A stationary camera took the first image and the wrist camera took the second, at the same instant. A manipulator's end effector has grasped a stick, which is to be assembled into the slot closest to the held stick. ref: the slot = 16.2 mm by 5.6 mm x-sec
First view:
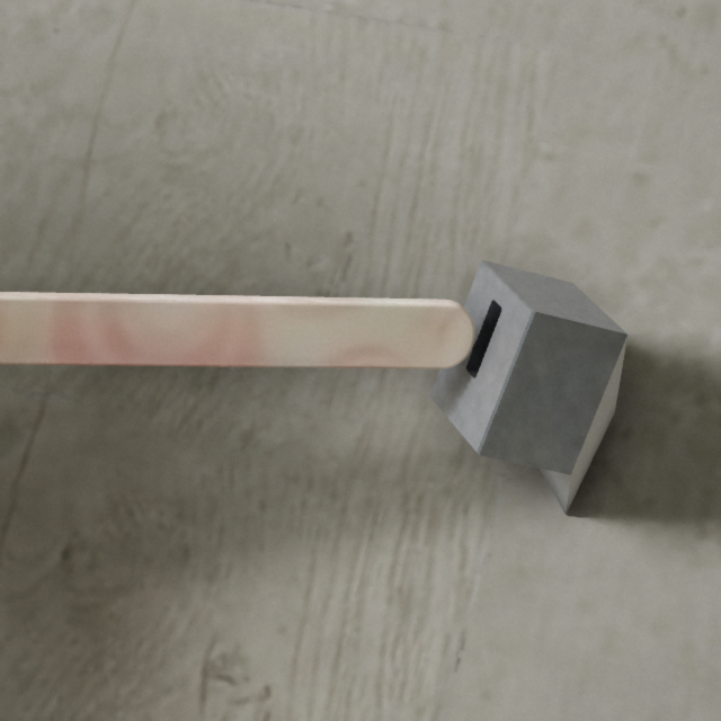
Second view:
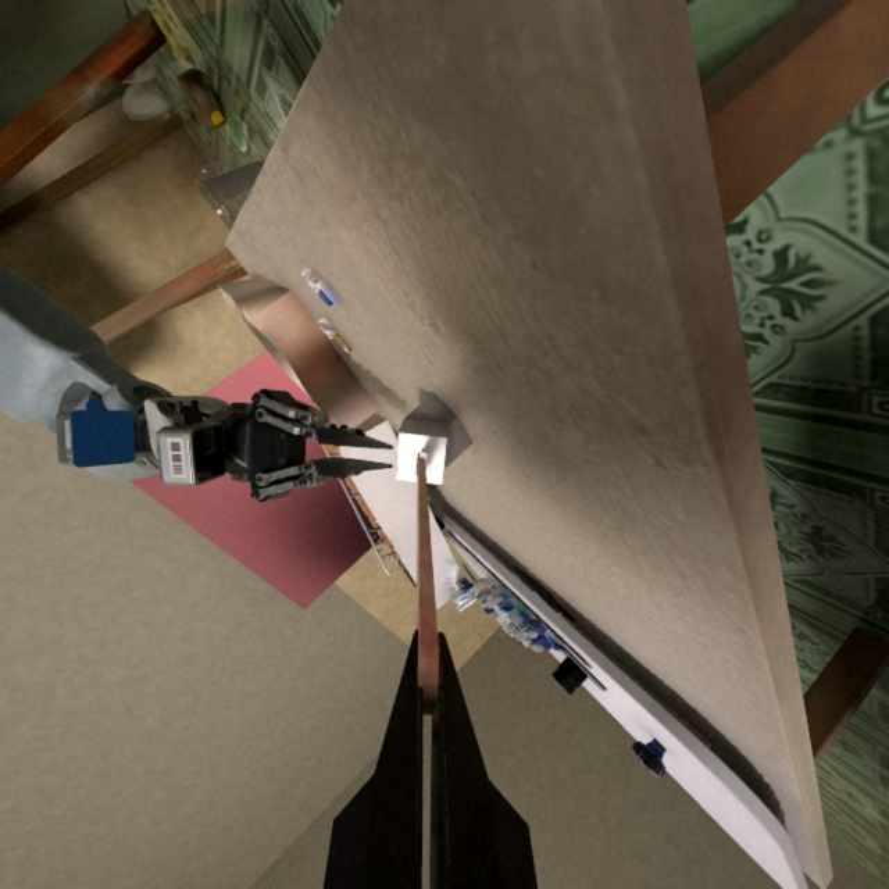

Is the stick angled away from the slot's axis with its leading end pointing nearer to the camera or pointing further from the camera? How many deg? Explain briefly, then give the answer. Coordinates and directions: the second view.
If it were straight, the stick would be seen about 28° from end-on
It's seen about 13° from end-on
Its rear end leans 28 - 13 = 15° nearer to the camera, so its leading end points further from the camera
Final answer: Further, 15°
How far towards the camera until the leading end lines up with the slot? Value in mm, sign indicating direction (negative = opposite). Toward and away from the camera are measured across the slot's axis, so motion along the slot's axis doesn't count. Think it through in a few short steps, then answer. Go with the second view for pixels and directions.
The second view: leading end at x=420, y=467, slot at x=421, y=464
The first view: leading end at x=473, y=334, slot at x=483, y=339
Let g be the gap along the axis, d the offset away from the second view's camera, and s the offset to the right in the second view
s ≈ 0.1 mm
In the second view it looks 1.6 mm out along the axis: 0.46 g + 0.89 d = 1.6
In the first view it looks 2.3 mm out along the axis: 0.89 g - 0.19 d + 0.41 s = 2.3
Solving: g = 2.6 mm, d = 0.4 mm
Final answer: 0.4
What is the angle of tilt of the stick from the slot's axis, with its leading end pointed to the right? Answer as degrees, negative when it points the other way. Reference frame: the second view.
-4
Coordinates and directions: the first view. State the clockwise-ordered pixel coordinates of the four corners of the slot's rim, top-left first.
x=492, y=298, x=502, y=308, x=475, y=379, x=465, y=369
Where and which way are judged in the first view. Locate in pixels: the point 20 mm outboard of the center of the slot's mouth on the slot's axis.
x=398, y=318
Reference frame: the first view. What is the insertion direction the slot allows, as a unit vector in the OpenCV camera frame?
[0.89, 0.20, 0.41]
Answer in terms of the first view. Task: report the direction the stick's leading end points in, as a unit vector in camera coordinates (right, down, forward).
[0.97, 0.01, 0.24]
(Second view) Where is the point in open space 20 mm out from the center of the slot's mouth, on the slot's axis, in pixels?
x=417, y=480
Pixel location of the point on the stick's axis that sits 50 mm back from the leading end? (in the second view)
x=421, y=490
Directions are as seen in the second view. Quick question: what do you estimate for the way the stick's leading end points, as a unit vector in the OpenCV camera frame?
[-0.06, -0.17, 0.98]
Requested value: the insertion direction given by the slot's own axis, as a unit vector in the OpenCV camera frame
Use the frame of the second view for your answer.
[0.07, -0.41, 0.91]
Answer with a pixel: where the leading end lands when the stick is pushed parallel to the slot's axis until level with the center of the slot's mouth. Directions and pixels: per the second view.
x=421, y=465
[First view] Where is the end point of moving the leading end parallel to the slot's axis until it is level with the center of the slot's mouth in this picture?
x=484, y=337
